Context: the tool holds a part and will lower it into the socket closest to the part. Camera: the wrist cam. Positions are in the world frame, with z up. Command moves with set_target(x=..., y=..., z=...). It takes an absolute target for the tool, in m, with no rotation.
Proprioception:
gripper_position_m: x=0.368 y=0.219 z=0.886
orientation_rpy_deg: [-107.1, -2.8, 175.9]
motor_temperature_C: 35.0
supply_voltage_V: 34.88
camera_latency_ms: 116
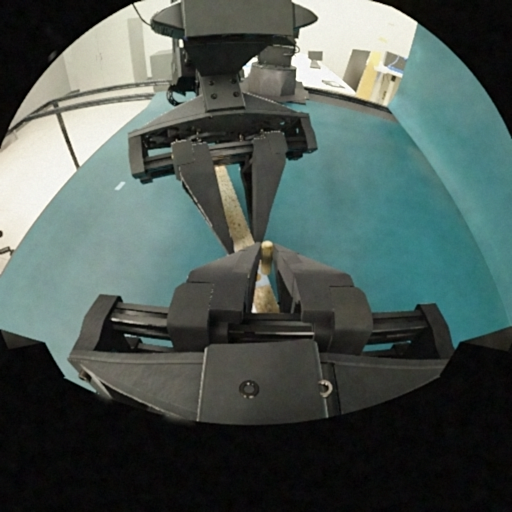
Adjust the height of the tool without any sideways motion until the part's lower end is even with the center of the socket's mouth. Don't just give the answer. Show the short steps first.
Now at x=0.368 y=0.219 z=0.886
Move by x=0.000 y=0.000 z=-0.008
x: 0.368 + 0.000 = 0.368
y: 0.219 + 0.000 = 0.219
z: 0.886 - 0.008 = 0.878
So: set_target(x=0.368, y=0.219, z=0.878)
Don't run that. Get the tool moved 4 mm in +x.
set_target(x=0.372, y=0.219, z=0.886)
